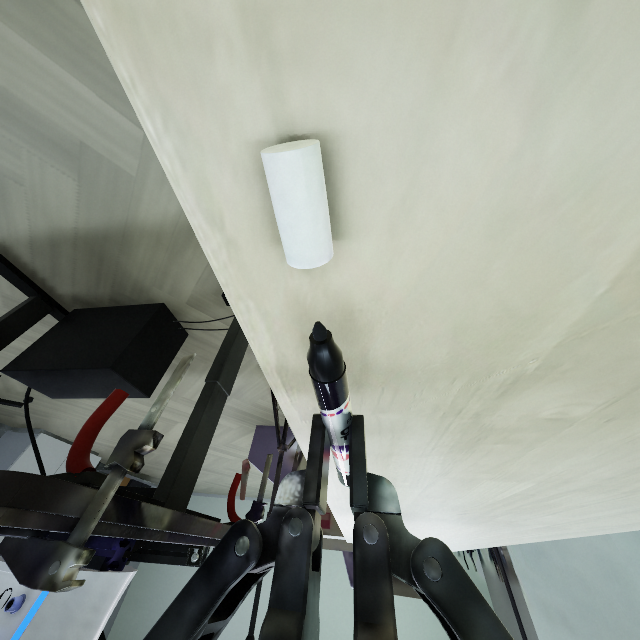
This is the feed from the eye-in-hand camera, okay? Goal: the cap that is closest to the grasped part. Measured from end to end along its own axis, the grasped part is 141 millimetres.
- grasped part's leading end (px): (317, 322)
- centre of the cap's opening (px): (309, 256)
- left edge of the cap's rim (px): (287, 260)
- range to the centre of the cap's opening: 7.4 cm
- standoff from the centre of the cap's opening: 18.4 mm
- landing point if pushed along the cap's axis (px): (307, 274)
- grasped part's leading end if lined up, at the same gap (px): (318, 302)

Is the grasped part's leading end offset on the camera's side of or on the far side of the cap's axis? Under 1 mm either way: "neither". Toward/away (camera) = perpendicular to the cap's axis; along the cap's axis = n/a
camera's side

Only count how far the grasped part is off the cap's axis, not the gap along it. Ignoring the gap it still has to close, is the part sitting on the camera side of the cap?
Yes

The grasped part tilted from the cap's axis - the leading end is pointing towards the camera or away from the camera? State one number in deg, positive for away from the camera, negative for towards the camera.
5
